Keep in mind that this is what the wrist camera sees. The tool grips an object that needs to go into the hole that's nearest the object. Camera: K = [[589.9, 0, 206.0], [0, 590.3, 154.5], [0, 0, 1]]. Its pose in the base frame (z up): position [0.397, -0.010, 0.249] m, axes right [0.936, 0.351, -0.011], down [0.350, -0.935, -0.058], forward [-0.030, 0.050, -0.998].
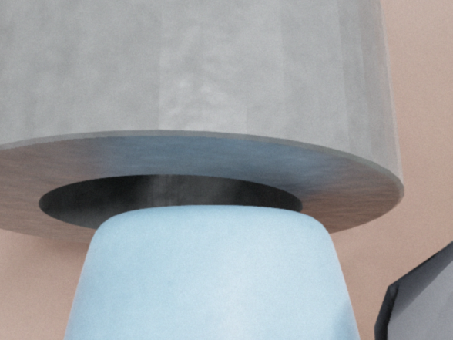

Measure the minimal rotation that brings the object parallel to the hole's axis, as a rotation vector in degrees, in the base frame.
[-5, -2, 0]

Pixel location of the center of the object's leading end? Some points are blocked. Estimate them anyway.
[211, 217]

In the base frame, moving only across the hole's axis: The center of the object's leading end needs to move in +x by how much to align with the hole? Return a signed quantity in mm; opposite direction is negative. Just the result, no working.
-8.4

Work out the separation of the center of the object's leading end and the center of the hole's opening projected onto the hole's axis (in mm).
4.6 mm

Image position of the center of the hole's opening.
[172, 211]

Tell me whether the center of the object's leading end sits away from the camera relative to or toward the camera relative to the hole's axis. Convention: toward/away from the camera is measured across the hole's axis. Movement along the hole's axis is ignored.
Toward

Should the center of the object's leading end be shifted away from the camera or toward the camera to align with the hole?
Away

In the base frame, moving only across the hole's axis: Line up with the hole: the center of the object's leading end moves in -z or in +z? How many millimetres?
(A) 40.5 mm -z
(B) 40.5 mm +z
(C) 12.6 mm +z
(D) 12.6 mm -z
D

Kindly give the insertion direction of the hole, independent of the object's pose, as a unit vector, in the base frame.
[-0.34, 0.90, -0.26]

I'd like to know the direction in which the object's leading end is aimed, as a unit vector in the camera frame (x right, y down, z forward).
[0.00, -0.97, 0.24]

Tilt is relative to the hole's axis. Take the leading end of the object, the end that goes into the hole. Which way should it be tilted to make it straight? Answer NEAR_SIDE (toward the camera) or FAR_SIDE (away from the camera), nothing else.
FAR_SIDE

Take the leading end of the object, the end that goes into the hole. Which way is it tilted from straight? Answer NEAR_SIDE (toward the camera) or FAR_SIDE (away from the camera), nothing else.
NEAR_SIDE

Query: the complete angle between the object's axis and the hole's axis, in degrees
5 degrees
